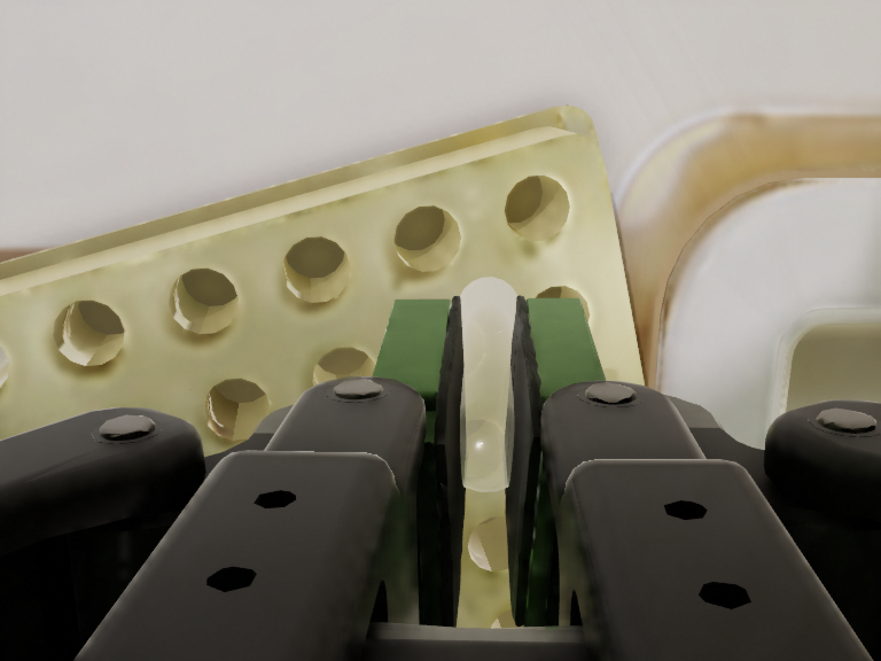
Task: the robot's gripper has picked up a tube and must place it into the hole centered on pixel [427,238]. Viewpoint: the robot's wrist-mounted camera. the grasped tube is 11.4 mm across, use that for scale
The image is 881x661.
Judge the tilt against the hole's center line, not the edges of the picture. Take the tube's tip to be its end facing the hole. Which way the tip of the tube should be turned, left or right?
It should be turned to the left.

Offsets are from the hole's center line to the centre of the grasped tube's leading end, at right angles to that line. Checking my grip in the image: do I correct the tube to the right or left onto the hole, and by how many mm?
Left, 11 mm

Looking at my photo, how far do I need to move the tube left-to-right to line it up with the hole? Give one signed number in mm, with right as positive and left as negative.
-11 mm

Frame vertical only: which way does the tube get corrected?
Toward the top
